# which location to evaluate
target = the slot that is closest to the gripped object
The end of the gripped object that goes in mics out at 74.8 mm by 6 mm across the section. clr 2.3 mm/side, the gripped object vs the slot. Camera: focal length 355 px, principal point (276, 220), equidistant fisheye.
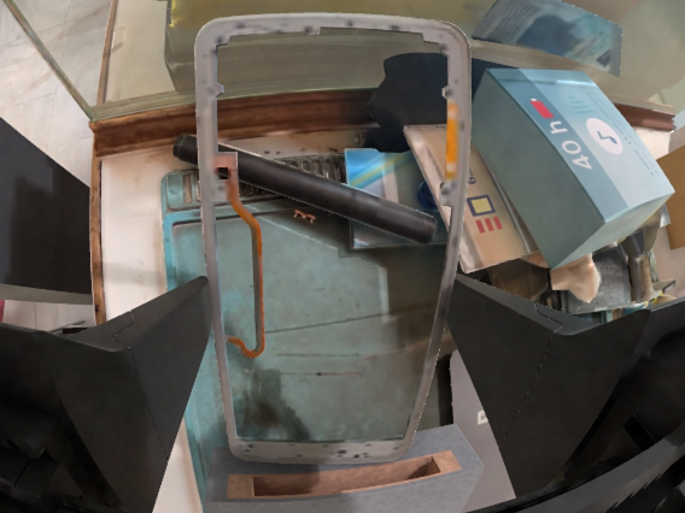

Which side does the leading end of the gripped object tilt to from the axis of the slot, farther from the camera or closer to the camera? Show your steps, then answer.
If it were straight, the gripped object would be seen about 41° from end-on
It's seen about 36° from end-on
Its rear end leans 41 - 36 = 5° closer to the camera, so its leading end points farther from the camera
Answer: Farther
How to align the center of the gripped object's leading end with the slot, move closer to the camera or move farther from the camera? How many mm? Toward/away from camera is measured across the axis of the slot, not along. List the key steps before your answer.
Leading end at (319, 459), slot at (349, 480)
Gap along the axis ≈ 2.6 mm
Pushed straight in, it lands at (319, 462)
Its miss has a component of 14.5 px farther from the camera
Scale that way ≈ 1.7 px/mm
Offset = 14.5 / 1.7 = 8.5 mm
Answer: 8.5 mm closer
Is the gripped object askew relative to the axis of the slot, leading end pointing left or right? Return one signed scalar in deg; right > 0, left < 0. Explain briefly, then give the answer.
Leading end at (319, 459)
50 mm back along its center line: (327, 376)
If it were straight, that would be at (327, 368)
The difference has a component of 1.4 px right
At about 2.84 px/mm, that's 1.4 / 2.84 = 0.5 mm
Its rear end leans asin(0.5 / 50) = 1° that way, so its leading end points left
Answer: -1
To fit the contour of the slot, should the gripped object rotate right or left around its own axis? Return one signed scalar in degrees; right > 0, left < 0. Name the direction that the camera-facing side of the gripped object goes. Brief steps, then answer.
Across its leading end, its midline runs from (240, 455) to (397, 455)
Matched to the slot, that would run from (239, 462) to (395, 448)
So it's rolled about 7° left
Answer: 7
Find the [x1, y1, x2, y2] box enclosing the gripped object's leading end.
[239, 450, 398, 460]
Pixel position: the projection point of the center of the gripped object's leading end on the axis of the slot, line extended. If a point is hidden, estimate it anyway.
(350, 476)
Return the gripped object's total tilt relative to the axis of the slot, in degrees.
5
